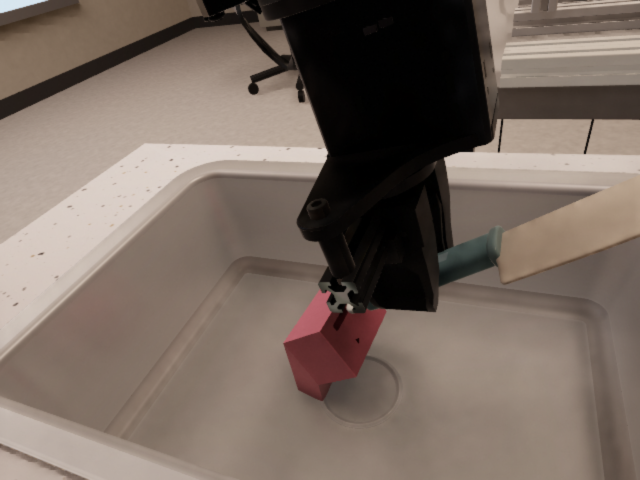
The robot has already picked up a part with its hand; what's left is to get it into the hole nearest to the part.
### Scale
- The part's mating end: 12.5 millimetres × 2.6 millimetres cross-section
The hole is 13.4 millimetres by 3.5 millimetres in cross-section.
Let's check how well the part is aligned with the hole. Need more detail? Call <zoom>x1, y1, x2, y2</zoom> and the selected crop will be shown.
<zoom>280, 260, 380, 360</zoom>
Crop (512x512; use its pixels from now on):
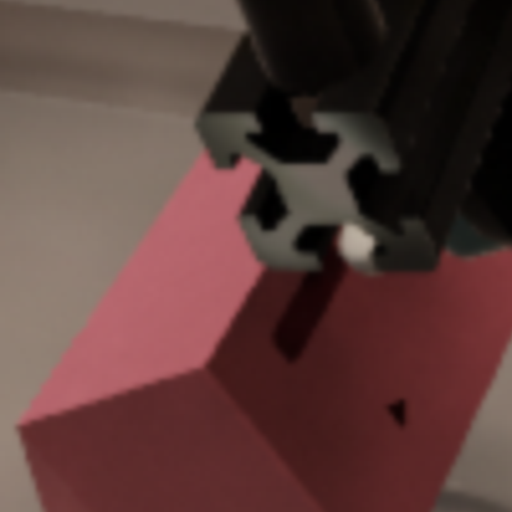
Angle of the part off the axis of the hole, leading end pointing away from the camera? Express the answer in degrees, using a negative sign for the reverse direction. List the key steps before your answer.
If it were straight, the part would be seen about 51° from end-on
It's seen about 49° from end-on
Its rear end leans 51 - 49 = 2° closer to the camera, so its leading end points farther from the camera
Final answer: +2
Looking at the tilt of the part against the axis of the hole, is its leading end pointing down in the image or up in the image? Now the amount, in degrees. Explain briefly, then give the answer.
Leading end at (350, 233)
10 mm back along its center line: (437, 199)
If it were straight, that would be at (439, 201)
The difference has a component of 2.8 px up in the image
At about 12.41 px/mm, that's 2.8 / 12.41 = 0.2 mm
Its rear end leans asin(0.2 / 10) = 1° that way, so its leading end points down in the image
Final answer: Down, 1°
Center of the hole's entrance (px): (310, 300)
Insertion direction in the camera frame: [-0.69, 0.35, 0.63]
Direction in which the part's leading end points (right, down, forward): [-0.67, 0.37, 0.65]
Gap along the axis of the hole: 6.4 mm
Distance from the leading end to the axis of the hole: 4.3 mm
